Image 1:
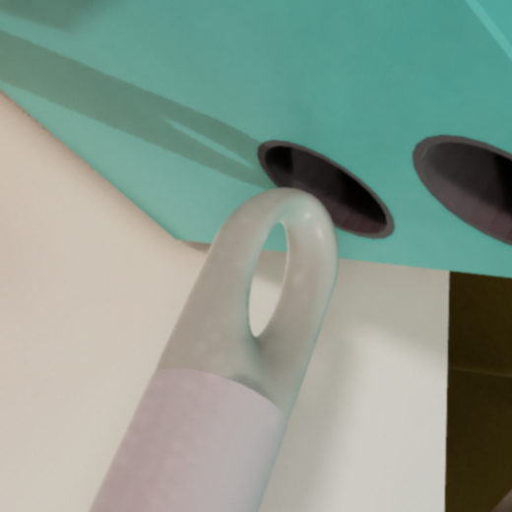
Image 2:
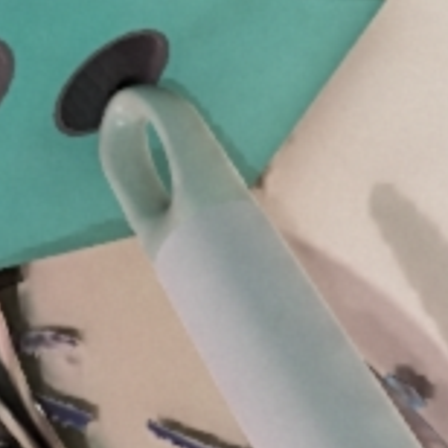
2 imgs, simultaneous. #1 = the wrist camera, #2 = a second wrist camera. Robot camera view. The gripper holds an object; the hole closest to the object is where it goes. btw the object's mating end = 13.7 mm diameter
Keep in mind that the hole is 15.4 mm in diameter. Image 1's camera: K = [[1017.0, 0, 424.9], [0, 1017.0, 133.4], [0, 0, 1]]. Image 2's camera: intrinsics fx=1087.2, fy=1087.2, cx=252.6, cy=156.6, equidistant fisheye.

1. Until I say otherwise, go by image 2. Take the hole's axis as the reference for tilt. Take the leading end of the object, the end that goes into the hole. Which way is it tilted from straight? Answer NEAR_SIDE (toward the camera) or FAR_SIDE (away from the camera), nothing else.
FAR_SIDE
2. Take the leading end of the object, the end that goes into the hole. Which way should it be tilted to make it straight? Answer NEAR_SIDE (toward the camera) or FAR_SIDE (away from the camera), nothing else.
NEAR_SIDE
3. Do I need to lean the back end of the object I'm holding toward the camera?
No.
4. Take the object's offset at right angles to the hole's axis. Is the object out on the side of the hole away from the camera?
Yes
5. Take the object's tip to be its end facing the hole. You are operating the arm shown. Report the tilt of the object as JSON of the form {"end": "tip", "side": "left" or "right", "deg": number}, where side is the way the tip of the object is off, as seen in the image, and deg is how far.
{"end": "tip", "side": "right", "deg": 8}
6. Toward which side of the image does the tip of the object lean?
Right
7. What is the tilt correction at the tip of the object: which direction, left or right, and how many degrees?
Left, 8°
